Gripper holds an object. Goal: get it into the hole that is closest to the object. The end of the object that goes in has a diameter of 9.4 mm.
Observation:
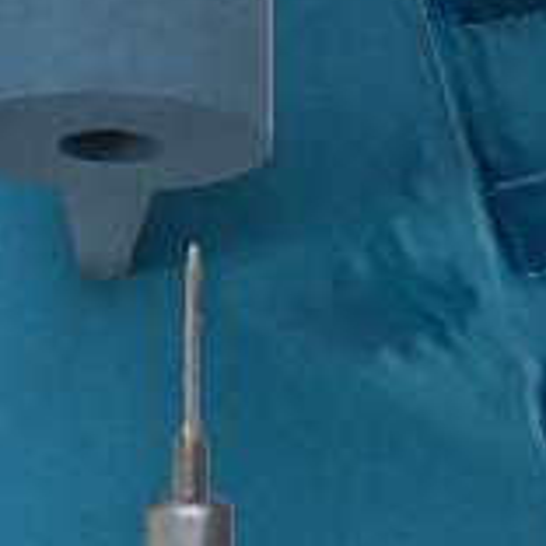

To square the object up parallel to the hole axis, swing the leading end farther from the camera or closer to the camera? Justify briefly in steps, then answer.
If it were straight, the object would be seen about 76° from end-on
It's seen about 84° from end-on
Its rear end leans 84 - 76 = 8° farther from the camera, so its leading end points closer to the camera
Answer: farther
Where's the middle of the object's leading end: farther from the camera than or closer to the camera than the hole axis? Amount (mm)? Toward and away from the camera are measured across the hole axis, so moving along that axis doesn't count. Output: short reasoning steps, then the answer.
Leading end at (194, 242), hole at (110, 147)
Gap along the axis ≈ 14.3 mm
Pushed straight in, it lands at (195, 112)
Its miss has a component of 36.8 px closer to the camera
Scale that way ≈ 2.84 px/mm
Offset = 36.8 / 2.84 = 13.0 mm
Answer: closer, 13.0 mm
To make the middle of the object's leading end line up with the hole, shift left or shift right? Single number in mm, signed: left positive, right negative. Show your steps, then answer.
Leading end at (194, 242), hole at (110, 147)
Gap along the axis ≈ 14.3 mm
Pushed straight in, it lands at (195, 112)
Its miss has a component of 84.1 px right
Scale that way ≈ 8.96 px/mm
Offset = 84.1 / 8.96 = 9.4 mm
Answer: 9.4
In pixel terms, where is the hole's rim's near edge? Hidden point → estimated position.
(109, 130)
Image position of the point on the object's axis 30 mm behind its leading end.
(188, 532)
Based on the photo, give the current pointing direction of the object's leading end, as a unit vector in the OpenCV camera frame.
[0.01, -1.00, 0.09]
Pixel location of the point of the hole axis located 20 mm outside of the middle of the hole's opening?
(105, 316)
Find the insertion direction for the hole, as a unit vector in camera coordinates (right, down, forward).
[0.00, -0.97, 0.23]
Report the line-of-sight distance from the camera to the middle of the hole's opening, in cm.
15.6 cm
